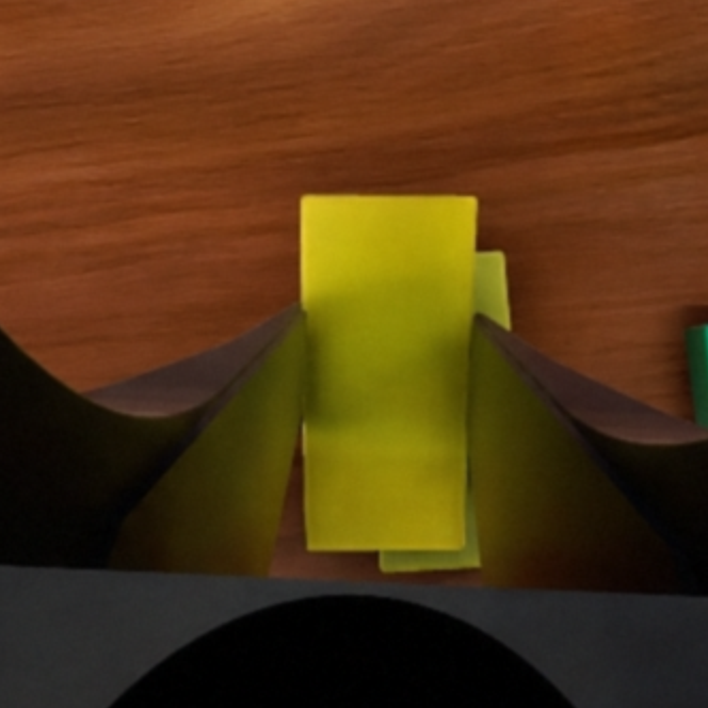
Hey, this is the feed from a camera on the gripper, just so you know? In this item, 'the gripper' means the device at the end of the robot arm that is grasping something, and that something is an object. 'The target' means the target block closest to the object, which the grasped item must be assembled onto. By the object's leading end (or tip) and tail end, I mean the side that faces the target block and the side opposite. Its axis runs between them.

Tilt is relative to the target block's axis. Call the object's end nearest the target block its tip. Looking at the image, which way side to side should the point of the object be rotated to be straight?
Right

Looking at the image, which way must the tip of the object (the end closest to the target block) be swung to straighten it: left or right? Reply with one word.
right

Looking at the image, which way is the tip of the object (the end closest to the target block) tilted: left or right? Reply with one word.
left

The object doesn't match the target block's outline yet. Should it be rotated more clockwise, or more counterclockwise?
It should be rotated more counterclockwise.

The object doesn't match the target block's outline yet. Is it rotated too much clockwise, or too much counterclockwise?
It's rotated too much clockwise.

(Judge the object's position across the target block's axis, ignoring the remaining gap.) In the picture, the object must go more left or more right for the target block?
More right

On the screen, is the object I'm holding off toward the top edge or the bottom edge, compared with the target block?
top

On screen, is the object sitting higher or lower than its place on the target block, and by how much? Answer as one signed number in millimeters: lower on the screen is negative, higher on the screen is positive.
+5.0 mm
